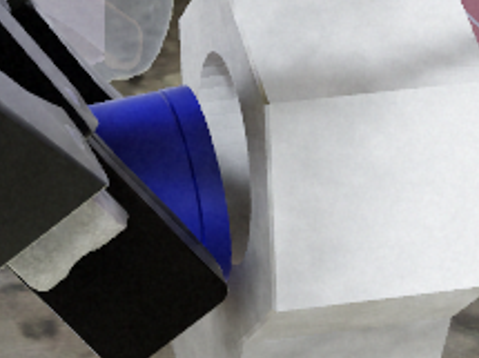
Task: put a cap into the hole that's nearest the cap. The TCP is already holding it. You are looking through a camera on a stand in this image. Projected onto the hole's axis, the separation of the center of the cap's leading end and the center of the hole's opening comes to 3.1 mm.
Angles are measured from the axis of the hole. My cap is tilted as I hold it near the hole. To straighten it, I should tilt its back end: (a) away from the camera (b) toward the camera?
b
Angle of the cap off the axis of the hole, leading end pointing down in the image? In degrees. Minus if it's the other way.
-5
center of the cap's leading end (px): (204, 184)
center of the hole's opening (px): (223, 158)
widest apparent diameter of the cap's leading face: 201 px
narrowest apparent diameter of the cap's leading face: 36 px
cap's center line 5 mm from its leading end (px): (172, 190)
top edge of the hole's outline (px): (211, 51)
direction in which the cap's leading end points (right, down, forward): [0.95, -0.20, 0.24]
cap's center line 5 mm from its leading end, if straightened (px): (172, 187)
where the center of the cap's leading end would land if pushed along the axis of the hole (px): (223, 182)
